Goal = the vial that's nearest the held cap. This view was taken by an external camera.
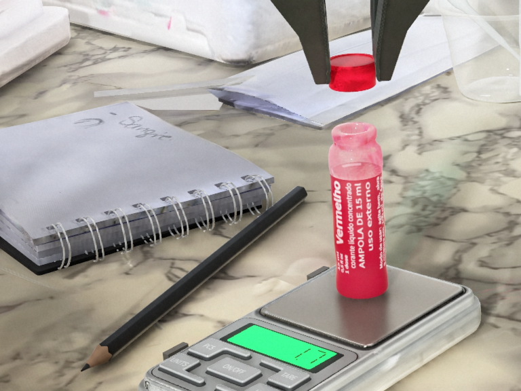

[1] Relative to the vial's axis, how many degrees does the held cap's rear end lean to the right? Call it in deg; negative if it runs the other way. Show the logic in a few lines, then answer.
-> Bottom at [352, 85]
10 mm back along its center line: [350, 56]
If it were straight, that would be at [351, 57]
The difference has a component of 0.0 px to the left
At about 2.98 px/mm, that's 0.0 / 2.98 = 0.0 mm
Its rear end leans asin(0.0 / 10) = 0° that way
=> 0

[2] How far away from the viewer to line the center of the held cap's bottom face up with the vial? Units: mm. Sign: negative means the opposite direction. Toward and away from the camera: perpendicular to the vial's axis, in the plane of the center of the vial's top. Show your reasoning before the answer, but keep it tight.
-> Bottom at [352, 85], vial at [353, 128]
Gap along the axis ≈ 17.1 mm
Pushed straight on, it lands at [355, 133]
Its miss has a component of 4.7 px toward the viewer
Scale that way ≈ 0.95 px/mm
Offset = 4.7 / 0.95 = 4.9 mm
=> 4.9

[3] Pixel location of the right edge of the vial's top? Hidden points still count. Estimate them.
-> [376, 127]

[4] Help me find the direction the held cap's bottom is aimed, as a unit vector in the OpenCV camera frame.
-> [0.07, 0.94, 0.34]
